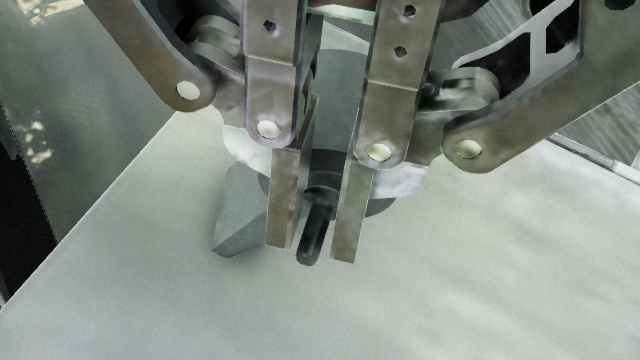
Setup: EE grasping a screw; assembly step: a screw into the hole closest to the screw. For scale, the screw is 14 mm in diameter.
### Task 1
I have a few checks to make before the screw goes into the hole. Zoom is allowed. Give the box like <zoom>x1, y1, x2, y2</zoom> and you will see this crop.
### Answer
<zoom>230, 100, 420, 290</zoom>
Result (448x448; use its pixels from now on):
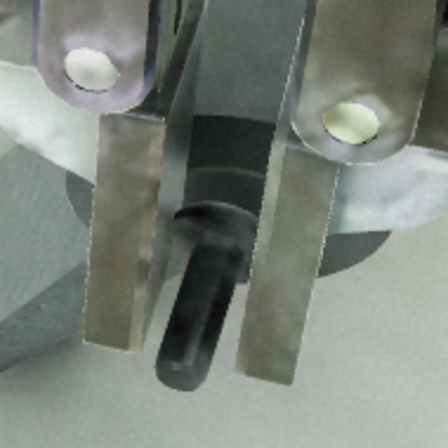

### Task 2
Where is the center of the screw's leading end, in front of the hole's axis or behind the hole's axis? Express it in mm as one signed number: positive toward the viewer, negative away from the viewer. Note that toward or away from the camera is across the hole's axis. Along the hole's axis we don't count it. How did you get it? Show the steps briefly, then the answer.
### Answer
Leading end at (229, 220), hole at (228, 205)
Gap along the axis ≈ 8.1 mm
Pushed straight in, it lands at (236, 160)
Its miss has a component of 45.6 px toward the viewer
Scale that way ≈ 4.22 px/mm
Offset = 45.6 / 4.22 = 10.8 mm
=> 10.8
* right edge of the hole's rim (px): (293, 214)
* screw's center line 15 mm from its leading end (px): (194, 330)
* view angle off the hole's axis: 60°
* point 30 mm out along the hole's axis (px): (200, 429)
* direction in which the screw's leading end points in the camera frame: [0.26, -0.81, 0.52]
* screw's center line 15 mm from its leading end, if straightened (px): (214, 335)
